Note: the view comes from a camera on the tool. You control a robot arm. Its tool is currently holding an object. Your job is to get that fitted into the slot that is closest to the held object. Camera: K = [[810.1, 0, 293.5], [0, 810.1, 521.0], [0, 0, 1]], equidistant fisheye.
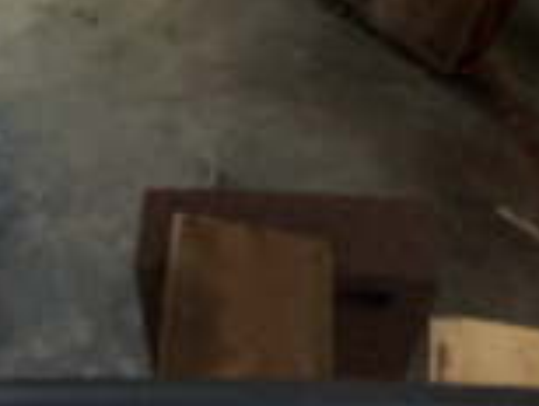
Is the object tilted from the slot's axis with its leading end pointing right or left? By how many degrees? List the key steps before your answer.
Leading end at [253, 232]
30 mm back along its center line: [250, 324]
If it were straight, that would be at [249, 321]
The difference has a component of 0.0 px left
At about 3.94 px/mm, that's 0.0 / 3.94 = 0.0 mm
Its tail end leans asin(0.0 / 30) = 0° that way
Final answer: 0°

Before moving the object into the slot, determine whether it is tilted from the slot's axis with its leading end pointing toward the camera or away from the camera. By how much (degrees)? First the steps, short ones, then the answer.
If it were straight, the object would be seen about 49° from end-on
It's seen about 51° from end-on
Its tail end leans 51 - 49 = 2° away from the camera, so its leading end points toward the camera
Final answer: toward, 2°

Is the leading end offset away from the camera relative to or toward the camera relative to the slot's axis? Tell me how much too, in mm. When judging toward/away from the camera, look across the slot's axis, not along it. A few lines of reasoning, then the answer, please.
Leading end at [253, 232], slot at [317, 296]
Gap along the axis ≈ 1.6 mm
Pushed straight in, it lands at [253, 228]
Its miss has a component of 67.4 px toward the camera
Scale that way ≈ 2.12 px/mm
Offset = 67.4 / 2.12 = 31.8 mm
Final answer: toward, 31.8 mm

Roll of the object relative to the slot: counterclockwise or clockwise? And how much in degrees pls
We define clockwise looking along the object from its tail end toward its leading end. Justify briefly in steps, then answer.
Across its leading end, its midline runs from [172, 220] to [331, 246]
Matched to the slot, that would run from [172, 231] to [335, 236]
So it's rolled about 12° clockwise
Final answer: clockwise, 12°

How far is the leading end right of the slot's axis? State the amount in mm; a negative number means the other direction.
-18.5

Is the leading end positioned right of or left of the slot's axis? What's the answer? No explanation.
left
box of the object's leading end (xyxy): [170, 212, 336, 254]
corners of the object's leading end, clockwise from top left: [174, 212], [336, 238], [327, 254], [170, 229]
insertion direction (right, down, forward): [0.01, -0.94, 0.35]
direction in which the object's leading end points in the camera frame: [0.01, -0.95, 0.31]
